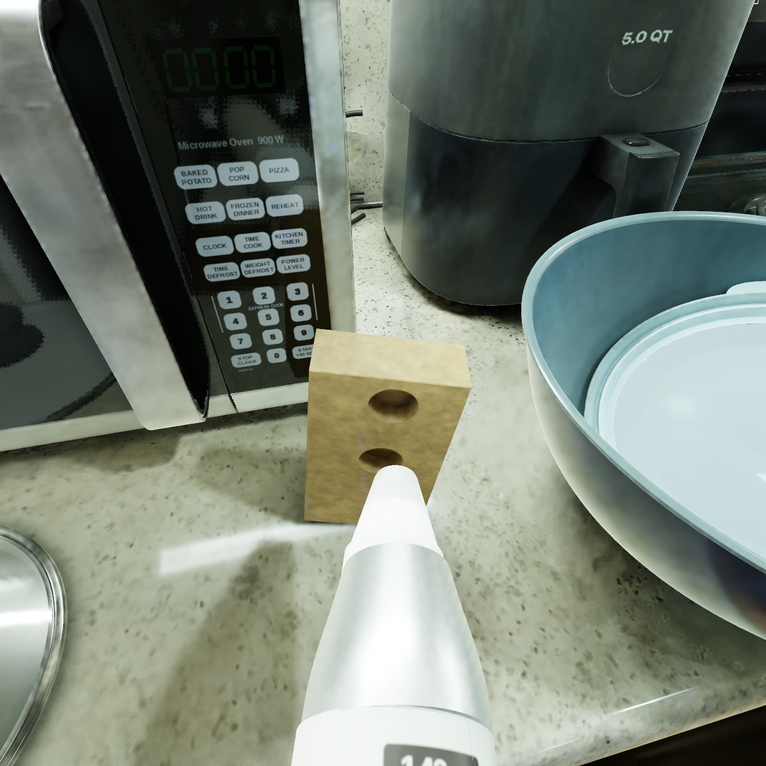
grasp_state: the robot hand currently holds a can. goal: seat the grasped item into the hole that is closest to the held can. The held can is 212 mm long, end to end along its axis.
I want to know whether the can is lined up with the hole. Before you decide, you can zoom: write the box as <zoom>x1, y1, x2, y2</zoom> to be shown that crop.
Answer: <zoom>220, 300, 590, 670</zoom>
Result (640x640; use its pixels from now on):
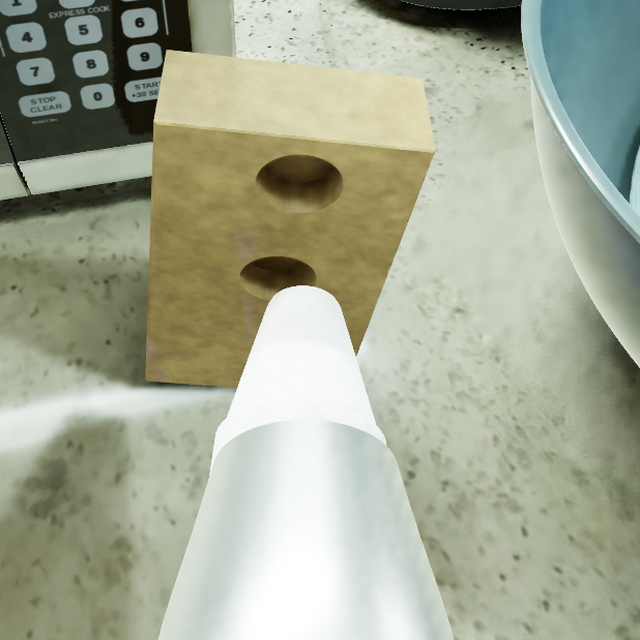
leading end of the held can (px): (304, 303)
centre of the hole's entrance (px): (299, 184)
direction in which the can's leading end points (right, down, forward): [0.04, -0.62, 0.78]
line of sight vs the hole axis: 47.3°
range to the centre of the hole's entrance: 21.1 cm
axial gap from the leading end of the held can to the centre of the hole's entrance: 0.030 m
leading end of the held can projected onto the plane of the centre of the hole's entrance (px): (302, 212)
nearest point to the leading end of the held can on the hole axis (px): (300, 275)
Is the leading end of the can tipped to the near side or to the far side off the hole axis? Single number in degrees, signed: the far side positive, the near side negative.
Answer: 6.1
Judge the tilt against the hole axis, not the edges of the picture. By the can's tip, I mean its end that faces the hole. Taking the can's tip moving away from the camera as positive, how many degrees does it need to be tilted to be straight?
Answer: -6.1°
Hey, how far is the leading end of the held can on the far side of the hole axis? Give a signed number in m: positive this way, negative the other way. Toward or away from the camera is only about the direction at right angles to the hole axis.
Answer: 0.011
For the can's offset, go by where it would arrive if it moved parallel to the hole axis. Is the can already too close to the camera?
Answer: No
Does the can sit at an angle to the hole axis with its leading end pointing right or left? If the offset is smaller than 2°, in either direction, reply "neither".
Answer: neither
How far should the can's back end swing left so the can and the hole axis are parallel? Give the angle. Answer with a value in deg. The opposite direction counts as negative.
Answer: -1.5
